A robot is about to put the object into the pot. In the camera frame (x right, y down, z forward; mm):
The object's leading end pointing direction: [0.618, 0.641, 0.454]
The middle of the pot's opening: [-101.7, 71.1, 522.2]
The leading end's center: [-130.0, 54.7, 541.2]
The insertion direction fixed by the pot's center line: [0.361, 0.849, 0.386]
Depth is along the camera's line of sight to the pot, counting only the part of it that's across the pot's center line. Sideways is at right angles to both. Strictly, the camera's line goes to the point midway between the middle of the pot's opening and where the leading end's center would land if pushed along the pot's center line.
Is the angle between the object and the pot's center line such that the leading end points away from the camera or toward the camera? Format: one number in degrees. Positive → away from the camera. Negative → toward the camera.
1
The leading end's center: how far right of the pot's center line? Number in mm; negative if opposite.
-11.7
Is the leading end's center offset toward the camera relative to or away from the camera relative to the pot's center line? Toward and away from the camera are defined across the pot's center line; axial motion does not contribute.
Away
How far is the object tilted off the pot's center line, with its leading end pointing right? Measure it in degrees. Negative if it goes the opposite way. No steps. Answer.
19
